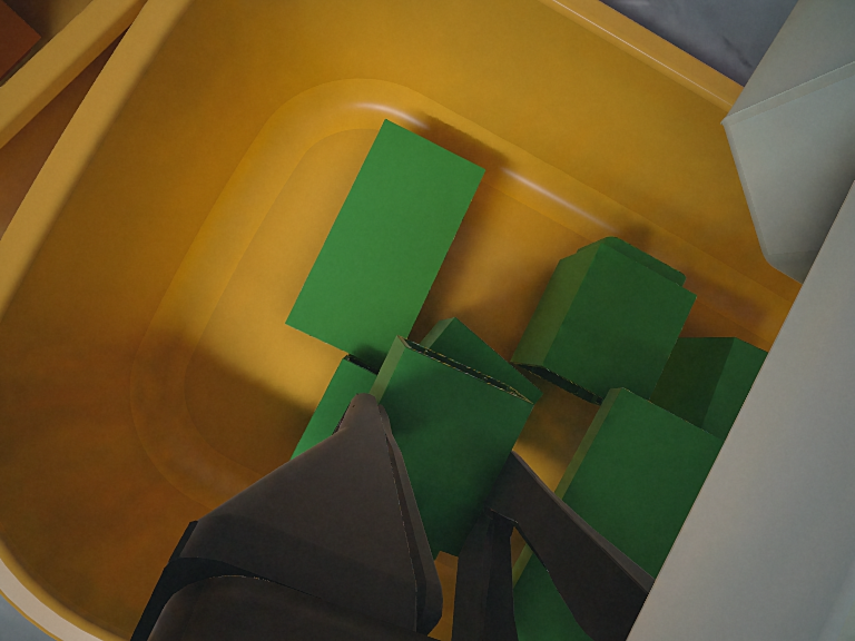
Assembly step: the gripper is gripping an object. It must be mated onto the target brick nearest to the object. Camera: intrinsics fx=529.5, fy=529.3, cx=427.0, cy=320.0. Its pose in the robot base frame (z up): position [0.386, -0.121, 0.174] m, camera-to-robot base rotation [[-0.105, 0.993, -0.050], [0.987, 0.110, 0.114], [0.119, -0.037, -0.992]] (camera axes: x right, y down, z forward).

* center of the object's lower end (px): (421, 431)
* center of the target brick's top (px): (363, 451)
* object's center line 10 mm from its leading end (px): (428, 446)
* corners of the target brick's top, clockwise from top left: (342, 356), (452, 411), (385, 547), (270, 494)
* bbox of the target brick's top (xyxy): [270, 356, 452, 547]
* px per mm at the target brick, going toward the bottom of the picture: 3.9
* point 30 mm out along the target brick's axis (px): (363, 483)
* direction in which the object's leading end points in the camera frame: [-0.18, -0.14, 0.97]

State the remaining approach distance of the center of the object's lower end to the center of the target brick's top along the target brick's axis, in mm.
Hard to tell when looking along the axis: about 0 to 15 mm. A side view would settle it.
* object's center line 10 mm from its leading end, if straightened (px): (426, 439)
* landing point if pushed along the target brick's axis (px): (417, 425)

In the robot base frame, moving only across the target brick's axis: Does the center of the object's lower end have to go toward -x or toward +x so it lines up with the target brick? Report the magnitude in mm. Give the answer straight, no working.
8.0 mm +x

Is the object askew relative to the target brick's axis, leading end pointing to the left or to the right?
left

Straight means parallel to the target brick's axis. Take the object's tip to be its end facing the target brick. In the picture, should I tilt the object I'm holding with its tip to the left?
No

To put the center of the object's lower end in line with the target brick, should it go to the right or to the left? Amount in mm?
14.0 mm left

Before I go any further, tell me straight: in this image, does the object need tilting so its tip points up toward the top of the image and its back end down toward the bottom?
No

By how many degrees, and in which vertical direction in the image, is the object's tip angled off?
10° up

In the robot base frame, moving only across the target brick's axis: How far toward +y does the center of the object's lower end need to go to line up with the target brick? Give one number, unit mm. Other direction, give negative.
-13.2

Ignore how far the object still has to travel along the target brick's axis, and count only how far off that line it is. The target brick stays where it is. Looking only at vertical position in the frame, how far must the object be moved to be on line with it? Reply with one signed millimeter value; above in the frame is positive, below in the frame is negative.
-6.5 mm

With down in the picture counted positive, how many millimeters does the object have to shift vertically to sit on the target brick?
6.5 mm

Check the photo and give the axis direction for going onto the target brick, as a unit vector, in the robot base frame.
[0.00, 0.00, -1.00]

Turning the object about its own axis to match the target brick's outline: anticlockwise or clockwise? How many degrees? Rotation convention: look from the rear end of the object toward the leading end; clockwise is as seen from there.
2° clockwise

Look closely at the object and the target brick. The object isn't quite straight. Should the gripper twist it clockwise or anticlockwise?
clockwise

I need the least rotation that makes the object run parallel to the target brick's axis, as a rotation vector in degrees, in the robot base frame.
[5, -9, 0]

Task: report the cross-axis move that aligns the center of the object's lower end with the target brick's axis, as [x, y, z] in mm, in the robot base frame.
[8.0, -13.2, 0.0]
